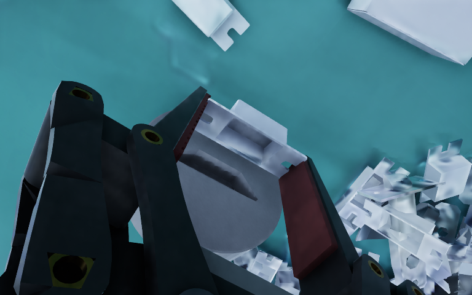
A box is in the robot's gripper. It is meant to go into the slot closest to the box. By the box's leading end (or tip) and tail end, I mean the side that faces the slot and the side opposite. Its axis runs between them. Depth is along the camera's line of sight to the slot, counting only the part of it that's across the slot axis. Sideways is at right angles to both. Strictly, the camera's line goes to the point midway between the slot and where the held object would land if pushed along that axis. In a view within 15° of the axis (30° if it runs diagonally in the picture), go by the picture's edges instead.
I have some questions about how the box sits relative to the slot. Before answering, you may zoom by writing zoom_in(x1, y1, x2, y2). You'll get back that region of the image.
zoom_in(130, 60, 310, 240)
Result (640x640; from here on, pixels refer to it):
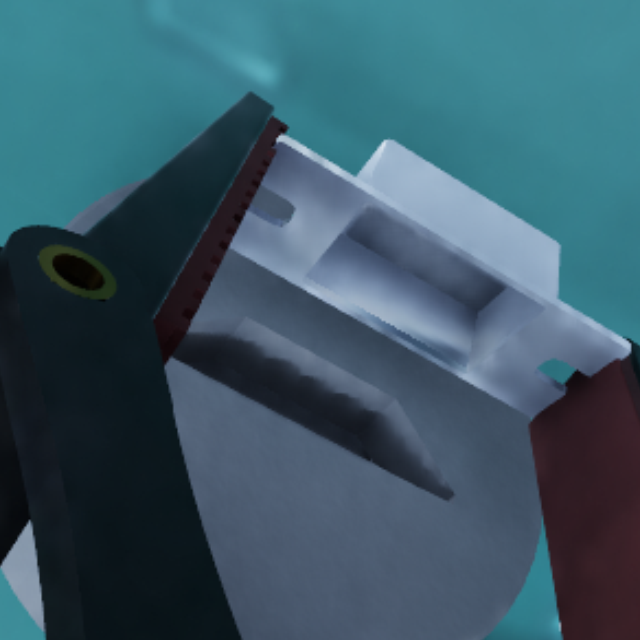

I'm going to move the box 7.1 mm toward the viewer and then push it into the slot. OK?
Yes. It's already straight, so go ahead.
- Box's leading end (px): (389, 304)
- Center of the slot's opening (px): (312, 390)
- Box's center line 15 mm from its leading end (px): (438, 252)
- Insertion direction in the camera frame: [-0.50, 0.55, 0.67]
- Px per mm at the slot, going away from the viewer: 4.3
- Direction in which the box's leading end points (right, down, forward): [-0.49, 0.54, 0.68]
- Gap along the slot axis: 20.6 mm
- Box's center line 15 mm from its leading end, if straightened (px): (438, 251)
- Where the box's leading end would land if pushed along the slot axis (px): (330, 368)
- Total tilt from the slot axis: 1 degree
